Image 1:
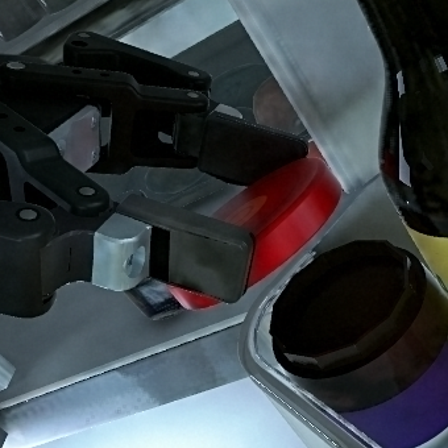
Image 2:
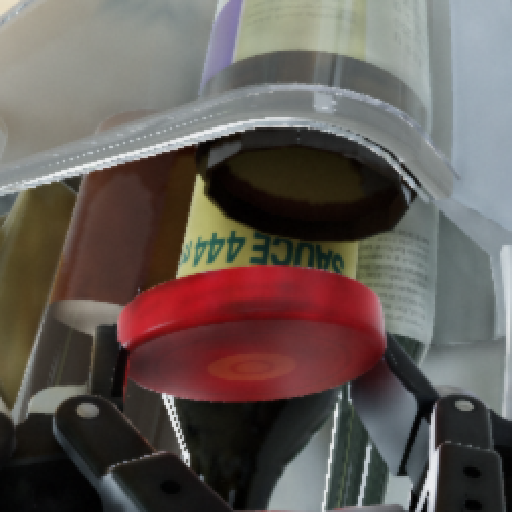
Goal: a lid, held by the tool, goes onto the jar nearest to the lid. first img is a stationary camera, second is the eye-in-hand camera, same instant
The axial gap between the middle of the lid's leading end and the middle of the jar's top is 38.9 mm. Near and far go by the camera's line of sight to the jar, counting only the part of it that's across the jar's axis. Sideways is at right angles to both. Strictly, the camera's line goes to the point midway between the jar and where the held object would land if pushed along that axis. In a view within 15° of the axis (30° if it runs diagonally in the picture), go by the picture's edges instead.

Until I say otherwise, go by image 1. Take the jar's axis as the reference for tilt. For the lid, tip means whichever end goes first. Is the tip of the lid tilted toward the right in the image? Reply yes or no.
yes
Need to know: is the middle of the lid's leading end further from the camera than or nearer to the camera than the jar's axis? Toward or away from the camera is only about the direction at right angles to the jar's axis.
nearer
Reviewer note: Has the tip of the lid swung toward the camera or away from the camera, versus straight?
The tip has swung 13° toward the camera.
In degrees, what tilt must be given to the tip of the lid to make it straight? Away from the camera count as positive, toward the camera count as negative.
+13°
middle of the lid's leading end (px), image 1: [260, 242]
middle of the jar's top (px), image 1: [336, 294]
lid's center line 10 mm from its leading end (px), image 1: [241, 218]
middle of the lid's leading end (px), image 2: [250, 324]
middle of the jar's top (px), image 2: [304, 201]
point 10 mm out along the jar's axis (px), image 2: [300, 234]
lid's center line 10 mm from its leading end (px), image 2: [252, 363]
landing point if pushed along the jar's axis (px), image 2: [271, 182]
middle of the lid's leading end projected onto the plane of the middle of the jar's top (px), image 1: [317, 320]
